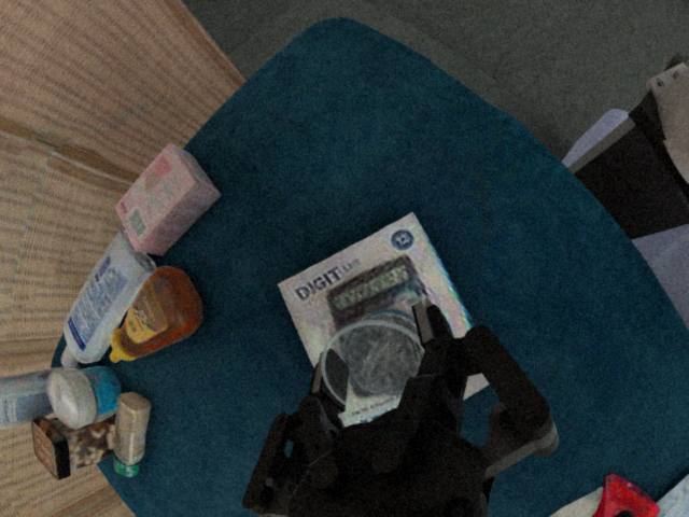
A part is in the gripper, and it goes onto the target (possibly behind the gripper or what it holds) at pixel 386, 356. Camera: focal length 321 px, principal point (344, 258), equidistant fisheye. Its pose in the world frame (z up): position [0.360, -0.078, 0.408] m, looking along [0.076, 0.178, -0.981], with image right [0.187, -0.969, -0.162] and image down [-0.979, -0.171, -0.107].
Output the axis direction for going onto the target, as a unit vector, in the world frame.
[0.00, 0.00, -1.00]

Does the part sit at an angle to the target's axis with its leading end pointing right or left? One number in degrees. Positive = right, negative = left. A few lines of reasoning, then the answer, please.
Leading end at (377, 366)
10 mm back along its center line: (375, 375)
If it were straight, that would be at (376, 370)
The difference has a component of 1.2 px left
At about 1.96 px/mm, that's 1.2 / 1.96 = 0.6 mm
Its back end leans asin(0.6 / 10) = 3° that way, so its leading end points right
Answer: 3

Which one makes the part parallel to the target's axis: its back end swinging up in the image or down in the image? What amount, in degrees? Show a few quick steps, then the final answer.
Leading end at (377, 366)
10 mm back along its center line: (375, 375)
If it were straight, that would be at (376, 370)
The difference has a component of 5.6 px down in the image
At about 1.87 px/mm, that's 5.6 / 1.87 = 3.0 mm
Its back end leans asin(3.0 / 10) = 17° that way, so its leading end points up in the image
Answer: up, 17°

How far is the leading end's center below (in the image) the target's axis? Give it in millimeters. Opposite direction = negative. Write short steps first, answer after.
Leading end at (377, 366), target at (386, 356)
Gap along the axis ≈ 31.7 mm
Pushed straight on, it lands at (380, 354)
Its miss has a component of 1.6 px up in the image
Scale that way ≈ 1.53 px/mm
Offset = 1.6 / 1.53 = 1.0 mm
Answer: -1.0

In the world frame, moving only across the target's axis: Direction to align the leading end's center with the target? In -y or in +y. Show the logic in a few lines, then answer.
Move right ≈ 3.9 mm, along [0.19, -0.98, 0.00]
Move down in the image ≈ 1.0 mm, along [-0.98, -0.19, 0.00]
y: 3.9 × -0.98 + 1.0 × -0.19 = -4.0 mm
Answer: -y

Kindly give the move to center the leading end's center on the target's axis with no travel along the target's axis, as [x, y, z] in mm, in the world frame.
[-0.3, -4.0, 0.0]

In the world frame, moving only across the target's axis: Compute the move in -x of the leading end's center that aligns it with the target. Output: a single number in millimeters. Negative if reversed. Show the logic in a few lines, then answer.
Move right ≈ 3.9 mm, along [0.19, -0.98, 0.00]
Move down in the image ≈ 1.0 mm, along [-0.98, -0.19, 0.00]
x: 3.9 × 0.19 + 1.0 × -0.98 = -0.2 mm
Answer: 0.2

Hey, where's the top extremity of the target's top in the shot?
(387, 311)

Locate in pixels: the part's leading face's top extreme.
(375, 315)

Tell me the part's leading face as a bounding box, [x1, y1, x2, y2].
[324, 315, 432, 408]

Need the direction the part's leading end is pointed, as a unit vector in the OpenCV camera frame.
[0.21, -0.20, 0.96]

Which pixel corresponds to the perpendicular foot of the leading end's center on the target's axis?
(384, 367)

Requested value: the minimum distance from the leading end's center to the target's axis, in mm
4.0 mm
